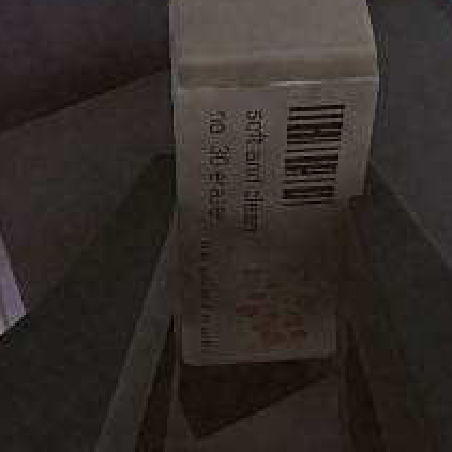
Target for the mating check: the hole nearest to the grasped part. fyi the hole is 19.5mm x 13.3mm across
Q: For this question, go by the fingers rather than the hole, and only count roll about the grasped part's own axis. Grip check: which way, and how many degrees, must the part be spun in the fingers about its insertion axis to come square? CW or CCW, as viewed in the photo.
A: CW 6°
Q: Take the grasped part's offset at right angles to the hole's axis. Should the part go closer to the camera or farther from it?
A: Closer
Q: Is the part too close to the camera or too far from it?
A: Too far
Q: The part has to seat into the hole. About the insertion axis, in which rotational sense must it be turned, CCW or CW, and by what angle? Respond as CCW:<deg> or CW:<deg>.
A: CCW:20
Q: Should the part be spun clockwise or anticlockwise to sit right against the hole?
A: anticlockwise
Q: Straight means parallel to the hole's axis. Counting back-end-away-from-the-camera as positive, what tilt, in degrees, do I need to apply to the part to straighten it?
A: -5 degrees
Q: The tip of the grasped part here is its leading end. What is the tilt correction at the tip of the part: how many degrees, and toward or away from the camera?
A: 5° away from the camera
